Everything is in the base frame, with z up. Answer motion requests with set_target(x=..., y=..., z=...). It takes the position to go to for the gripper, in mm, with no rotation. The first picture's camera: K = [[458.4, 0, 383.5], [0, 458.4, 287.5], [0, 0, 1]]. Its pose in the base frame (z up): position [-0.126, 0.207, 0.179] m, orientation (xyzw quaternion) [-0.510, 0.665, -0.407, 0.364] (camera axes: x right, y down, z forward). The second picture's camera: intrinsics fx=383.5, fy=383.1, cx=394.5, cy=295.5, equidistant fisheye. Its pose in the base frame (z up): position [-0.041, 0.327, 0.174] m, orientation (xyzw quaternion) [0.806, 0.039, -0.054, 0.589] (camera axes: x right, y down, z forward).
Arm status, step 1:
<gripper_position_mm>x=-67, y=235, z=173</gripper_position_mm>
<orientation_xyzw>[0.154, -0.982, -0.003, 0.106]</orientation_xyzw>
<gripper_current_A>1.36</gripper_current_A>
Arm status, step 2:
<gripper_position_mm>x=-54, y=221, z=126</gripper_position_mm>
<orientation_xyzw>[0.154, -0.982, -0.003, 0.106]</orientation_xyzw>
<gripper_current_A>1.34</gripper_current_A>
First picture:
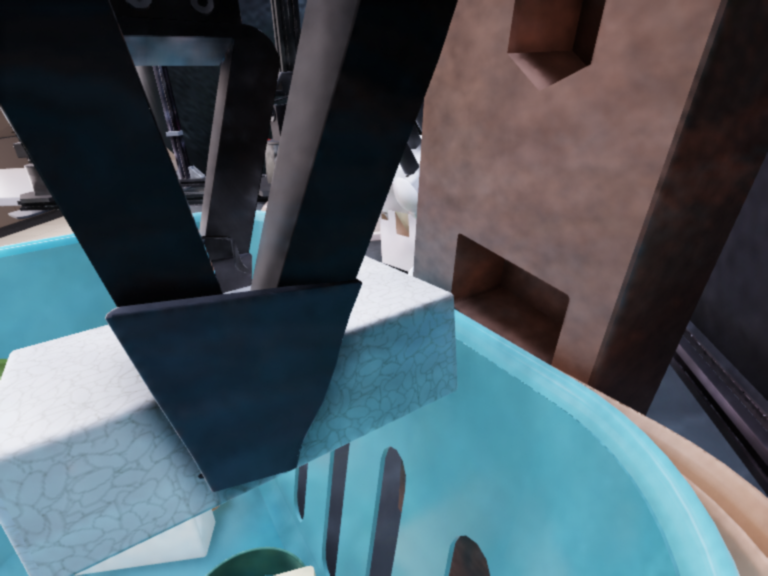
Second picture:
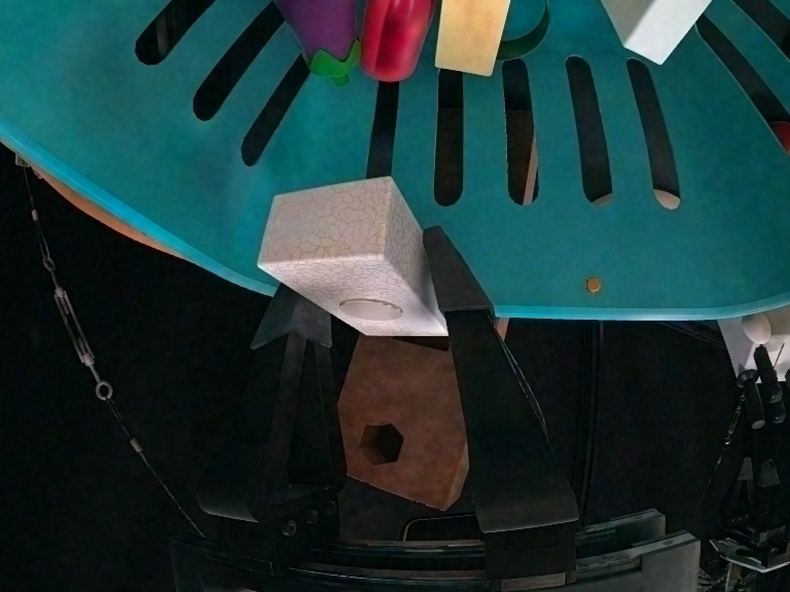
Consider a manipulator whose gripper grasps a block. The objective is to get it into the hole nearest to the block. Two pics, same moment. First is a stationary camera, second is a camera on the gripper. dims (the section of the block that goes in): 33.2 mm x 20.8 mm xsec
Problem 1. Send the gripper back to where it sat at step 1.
set_target(x=-67, y=235, z=173)
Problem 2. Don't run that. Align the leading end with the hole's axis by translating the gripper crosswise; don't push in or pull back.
set_target(x=-57, y=220, z=123)
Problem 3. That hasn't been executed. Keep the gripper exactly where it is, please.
set_target(x=-54, y=221, z=126)
